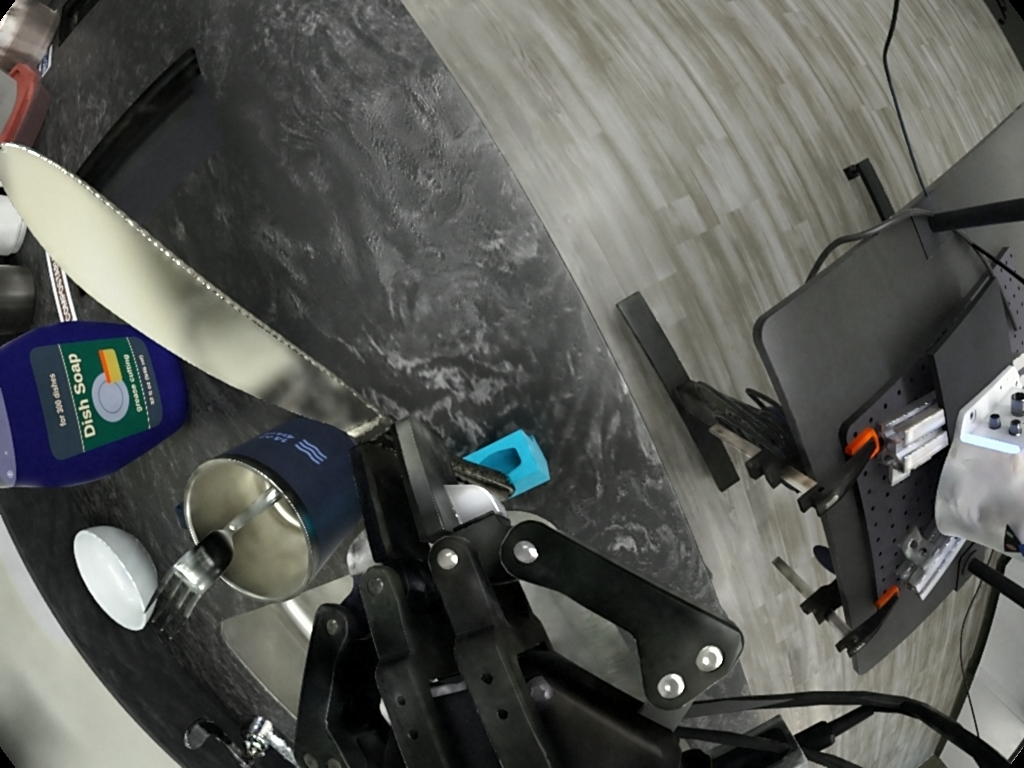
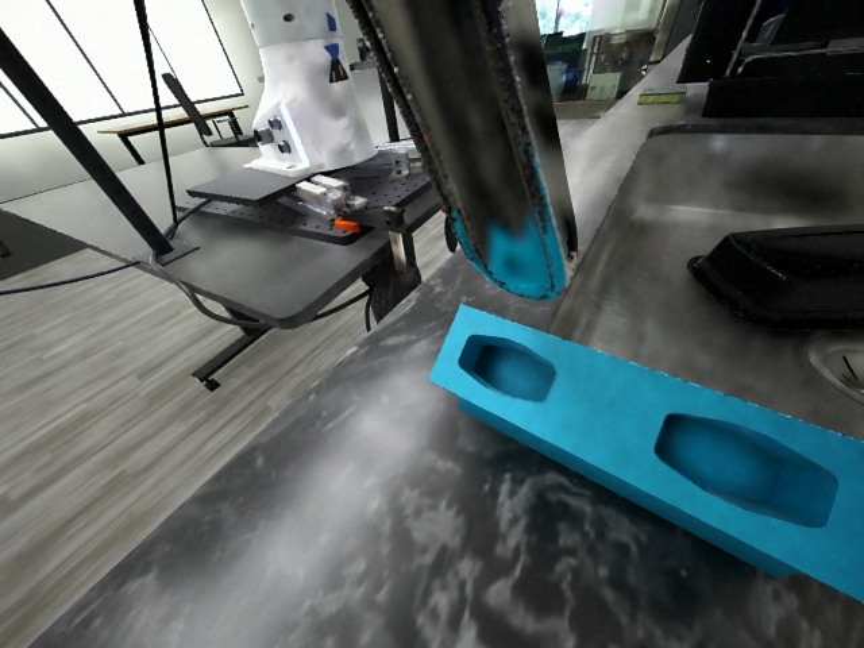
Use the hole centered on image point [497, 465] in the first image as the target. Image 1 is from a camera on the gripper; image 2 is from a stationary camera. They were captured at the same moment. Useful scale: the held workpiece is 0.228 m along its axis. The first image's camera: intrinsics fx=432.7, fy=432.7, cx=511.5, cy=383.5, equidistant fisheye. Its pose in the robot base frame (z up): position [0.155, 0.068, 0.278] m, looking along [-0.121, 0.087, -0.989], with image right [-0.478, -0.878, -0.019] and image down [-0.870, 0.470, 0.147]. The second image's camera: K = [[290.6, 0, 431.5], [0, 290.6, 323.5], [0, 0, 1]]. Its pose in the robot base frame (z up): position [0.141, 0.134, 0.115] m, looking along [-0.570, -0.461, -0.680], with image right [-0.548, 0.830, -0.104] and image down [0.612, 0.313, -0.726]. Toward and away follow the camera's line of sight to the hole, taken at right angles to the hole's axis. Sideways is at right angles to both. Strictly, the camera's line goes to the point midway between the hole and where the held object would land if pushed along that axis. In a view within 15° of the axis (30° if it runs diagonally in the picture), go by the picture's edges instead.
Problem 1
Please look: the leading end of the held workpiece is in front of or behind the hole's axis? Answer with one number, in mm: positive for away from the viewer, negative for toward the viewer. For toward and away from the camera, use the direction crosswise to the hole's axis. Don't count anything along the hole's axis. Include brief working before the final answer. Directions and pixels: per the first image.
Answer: Leading end at [503, 494], hole at [497, 465]
Gap along the axis ≈ 12.2 mm
Pushed straight in, it lands at [510, 497]
Its miss has a component of 27.3 px toward the viewer
Scale that way ≈ 1.7 px/mm
Offset = 27.3 / 1.7 = 16.1 mm
Answer: -16.1

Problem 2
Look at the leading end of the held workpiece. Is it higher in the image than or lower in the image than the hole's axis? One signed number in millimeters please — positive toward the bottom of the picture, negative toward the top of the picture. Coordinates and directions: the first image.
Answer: 12.4

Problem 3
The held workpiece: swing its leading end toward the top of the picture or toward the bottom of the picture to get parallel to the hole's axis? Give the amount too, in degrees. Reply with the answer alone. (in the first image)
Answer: 0 degrees

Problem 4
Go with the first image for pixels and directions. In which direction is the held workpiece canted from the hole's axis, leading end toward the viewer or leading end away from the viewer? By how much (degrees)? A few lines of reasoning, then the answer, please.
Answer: Leading end at [503, 494]
50 mm back along its center line: [461, 473]
If it were straight, that would be at [466, 477]
The difference has a component of 5.6 px away from the viewer
At about 2.19 px/mm, that's 5.6 / 2.19 = 2.6 mm
Its tail end leans asin(2.6 / 50) = 3° that way, so its leading end points toward the viewer
Answer: 3 degrees toward
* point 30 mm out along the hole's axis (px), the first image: [478, 452]
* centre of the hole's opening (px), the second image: [503, 366]
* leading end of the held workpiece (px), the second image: [527, 285]
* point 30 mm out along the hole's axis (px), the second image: [475, 347]
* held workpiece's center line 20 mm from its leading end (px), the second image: [517, 251]
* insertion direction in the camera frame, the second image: [0.40, 0.24, 0.88]
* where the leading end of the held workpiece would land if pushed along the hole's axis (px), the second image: [532, 300]
